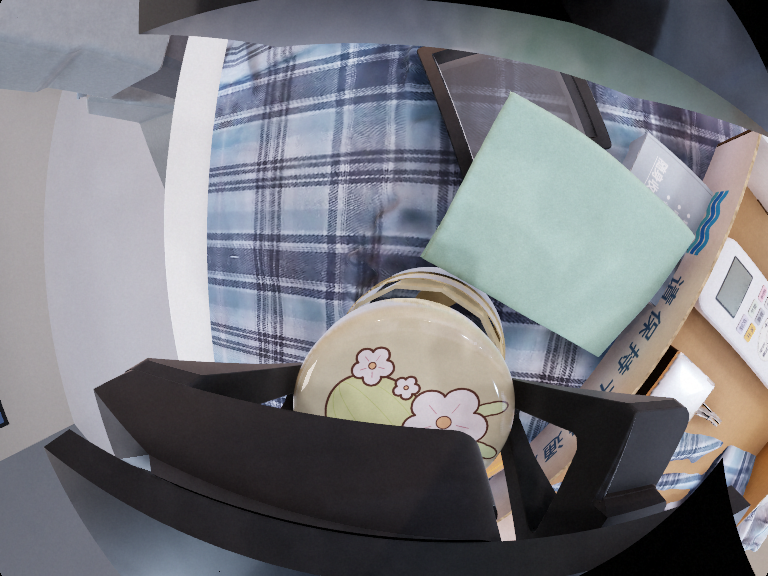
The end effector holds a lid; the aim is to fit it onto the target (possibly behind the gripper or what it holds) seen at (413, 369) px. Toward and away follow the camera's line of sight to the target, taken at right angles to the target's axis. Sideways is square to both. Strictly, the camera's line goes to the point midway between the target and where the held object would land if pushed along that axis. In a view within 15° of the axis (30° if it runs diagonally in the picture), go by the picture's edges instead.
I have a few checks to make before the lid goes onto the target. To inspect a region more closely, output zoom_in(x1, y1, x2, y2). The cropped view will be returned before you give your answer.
zoom_in(220, 150, 570, 500)
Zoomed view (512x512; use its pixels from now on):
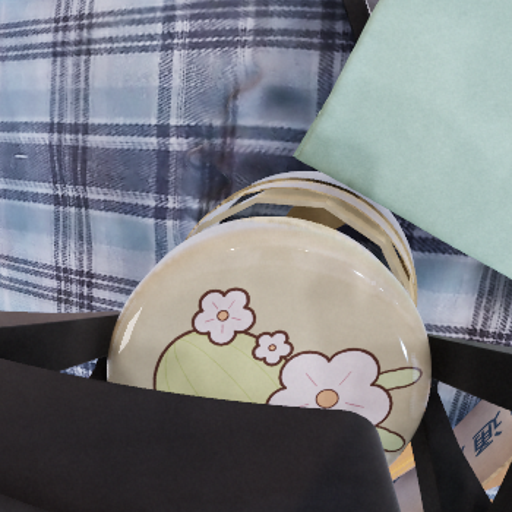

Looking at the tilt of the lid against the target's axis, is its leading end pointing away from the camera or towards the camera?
Away

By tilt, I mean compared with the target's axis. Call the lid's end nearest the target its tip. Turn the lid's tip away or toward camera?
toward

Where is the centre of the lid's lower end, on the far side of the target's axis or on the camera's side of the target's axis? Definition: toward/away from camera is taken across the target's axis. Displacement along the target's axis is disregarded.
Far side

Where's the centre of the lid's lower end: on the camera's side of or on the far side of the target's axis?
Far side

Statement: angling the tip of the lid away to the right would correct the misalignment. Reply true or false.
true

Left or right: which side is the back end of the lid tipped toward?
Right

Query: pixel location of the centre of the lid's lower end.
(269, 363)

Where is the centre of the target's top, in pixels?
(283, 321)

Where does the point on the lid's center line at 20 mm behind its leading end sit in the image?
(269, 403)

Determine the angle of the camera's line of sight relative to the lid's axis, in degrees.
26 degrees

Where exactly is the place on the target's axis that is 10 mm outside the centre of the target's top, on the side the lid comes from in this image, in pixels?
(275, 337)

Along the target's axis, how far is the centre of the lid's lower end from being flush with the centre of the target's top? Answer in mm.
13 mm

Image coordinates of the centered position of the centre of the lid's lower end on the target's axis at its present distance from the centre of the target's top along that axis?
(272, 342)

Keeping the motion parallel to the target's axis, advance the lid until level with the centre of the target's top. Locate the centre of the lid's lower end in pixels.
(280, 341)

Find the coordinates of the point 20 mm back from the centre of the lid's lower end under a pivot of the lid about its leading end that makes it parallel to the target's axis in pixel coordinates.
(247, 406)
